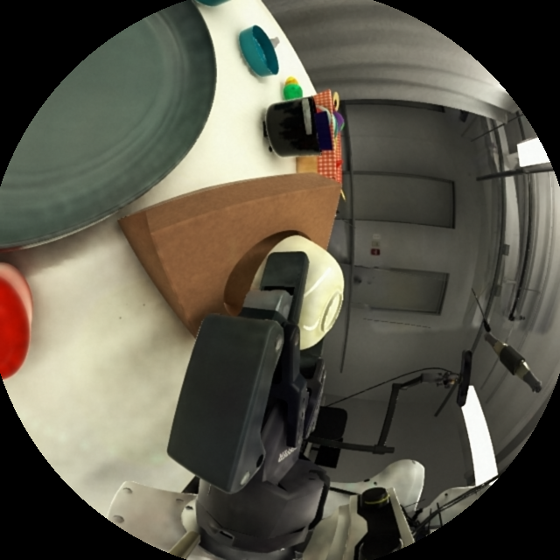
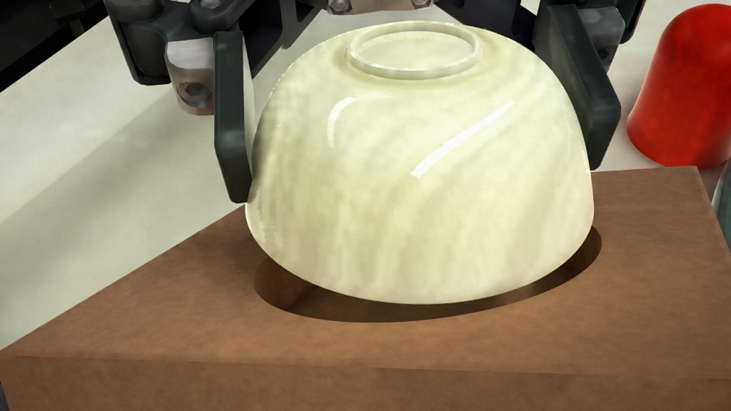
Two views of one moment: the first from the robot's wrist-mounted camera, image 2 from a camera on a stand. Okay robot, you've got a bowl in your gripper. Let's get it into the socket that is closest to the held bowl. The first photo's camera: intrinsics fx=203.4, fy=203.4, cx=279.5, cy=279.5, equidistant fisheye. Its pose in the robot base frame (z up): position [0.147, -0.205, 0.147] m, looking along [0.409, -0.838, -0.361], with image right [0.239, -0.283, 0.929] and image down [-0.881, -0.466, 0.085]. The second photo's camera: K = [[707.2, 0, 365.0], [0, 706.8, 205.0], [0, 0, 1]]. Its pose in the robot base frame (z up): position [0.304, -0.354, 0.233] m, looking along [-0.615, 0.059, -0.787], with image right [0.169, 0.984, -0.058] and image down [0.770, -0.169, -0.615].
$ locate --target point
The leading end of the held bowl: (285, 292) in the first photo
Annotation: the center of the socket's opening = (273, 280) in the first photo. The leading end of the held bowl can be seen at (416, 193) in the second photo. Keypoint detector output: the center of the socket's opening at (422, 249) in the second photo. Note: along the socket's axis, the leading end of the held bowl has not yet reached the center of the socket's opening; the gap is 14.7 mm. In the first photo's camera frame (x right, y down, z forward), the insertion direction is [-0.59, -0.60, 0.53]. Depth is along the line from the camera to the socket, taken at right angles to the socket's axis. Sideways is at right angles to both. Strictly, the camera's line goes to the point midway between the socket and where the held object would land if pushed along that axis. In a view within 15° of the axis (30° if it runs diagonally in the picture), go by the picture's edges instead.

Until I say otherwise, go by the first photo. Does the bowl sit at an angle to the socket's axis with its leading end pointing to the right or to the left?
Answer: Left
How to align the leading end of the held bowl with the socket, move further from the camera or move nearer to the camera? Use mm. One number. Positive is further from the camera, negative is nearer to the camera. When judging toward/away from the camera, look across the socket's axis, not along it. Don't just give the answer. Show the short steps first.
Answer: The first photo: leading end at (285, 292), socket at (273, 280)
The second photo: leading end at (416, 193), socket at (422, 249)
Let g be the gap along the axis, d the offset away from the first photo's camera, and s the offset to the right in the first photo
s ≈ 0.4 mm
In the first photo it looks 12.0 mm out along the axis: 0.83 g + 0.55 d = 12.0
In the second photo it looks 0.4 mm across the axis (right is positive): -0.97 d + 0.23 s = 0.4
Solving: g = 14.7 mm, d = -0.3 mm
Final answer: 0.3
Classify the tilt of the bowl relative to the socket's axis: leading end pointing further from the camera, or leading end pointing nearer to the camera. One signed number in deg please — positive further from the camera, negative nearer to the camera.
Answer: 1
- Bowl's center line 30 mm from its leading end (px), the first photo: (323, 308)
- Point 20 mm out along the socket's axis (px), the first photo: (290, 297)
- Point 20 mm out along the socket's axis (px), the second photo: (411, 171)
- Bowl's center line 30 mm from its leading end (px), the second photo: (414, 78)
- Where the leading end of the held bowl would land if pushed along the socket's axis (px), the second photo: (423, 250)
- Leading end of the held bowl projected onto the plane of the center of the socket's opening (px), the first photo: (274, 279)
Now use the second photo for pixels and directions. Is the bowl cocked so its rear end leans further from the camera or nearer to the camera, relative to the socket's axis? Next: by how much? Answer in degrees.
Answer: Nearer, 19 degrees
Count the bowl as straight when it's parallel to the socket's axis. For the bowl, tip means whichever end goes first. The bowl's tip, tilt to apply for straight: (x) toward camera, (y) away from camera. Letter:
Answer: x
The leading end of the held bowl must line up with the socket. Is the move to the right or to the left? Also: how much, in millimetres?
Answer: Left, 0.4 mm
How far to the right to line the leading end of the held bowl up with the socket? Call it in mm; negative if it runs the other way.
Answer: -0.4
